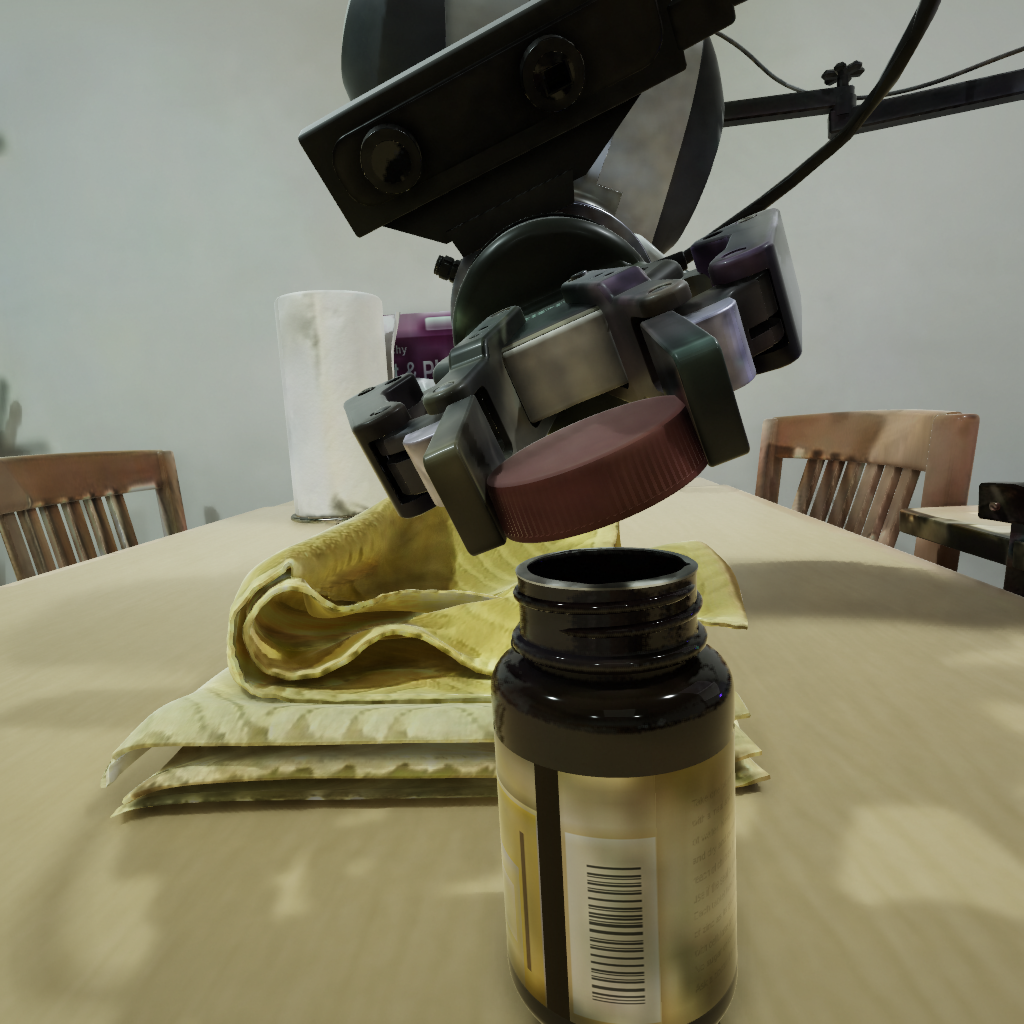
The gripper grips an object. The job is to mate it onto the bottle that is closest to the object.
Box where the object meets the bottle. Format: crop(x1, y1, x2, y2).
crop(450, 350, 780, 680)
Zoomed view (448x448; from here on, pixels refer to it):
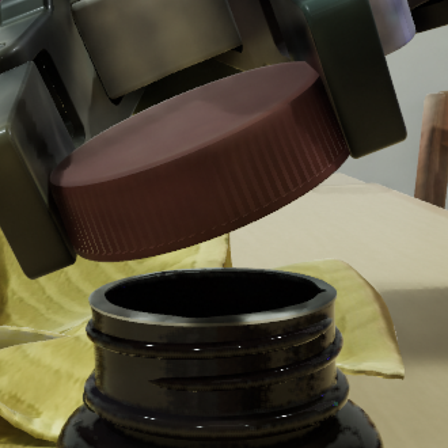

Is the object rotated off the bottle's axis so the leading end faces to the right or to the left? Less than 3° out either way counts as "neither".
right

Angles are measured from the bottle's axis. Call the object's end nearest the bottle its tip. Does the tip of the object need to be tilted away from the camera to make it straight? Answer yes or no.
no

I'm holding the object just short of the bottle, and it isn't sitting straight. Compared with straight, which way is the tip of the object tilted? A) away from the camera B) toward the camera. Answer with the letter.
A
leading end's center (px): [208, 189]
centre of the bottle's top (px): [210, 290]
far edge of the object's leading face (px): [199, 155]
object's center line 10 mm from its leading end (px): [182, 125]
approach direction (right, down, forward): [0.06, 0.99, 0.13]
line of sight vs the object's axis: 74°
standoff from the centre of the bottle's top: 14.5 mm
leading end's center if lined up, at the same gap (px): [206, 189]
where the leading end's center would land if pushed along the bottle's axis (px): [212, 290]
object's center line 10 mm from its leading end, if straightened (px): [206, 118]
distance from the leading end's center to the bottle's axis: 0.3 mm
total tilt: 22°
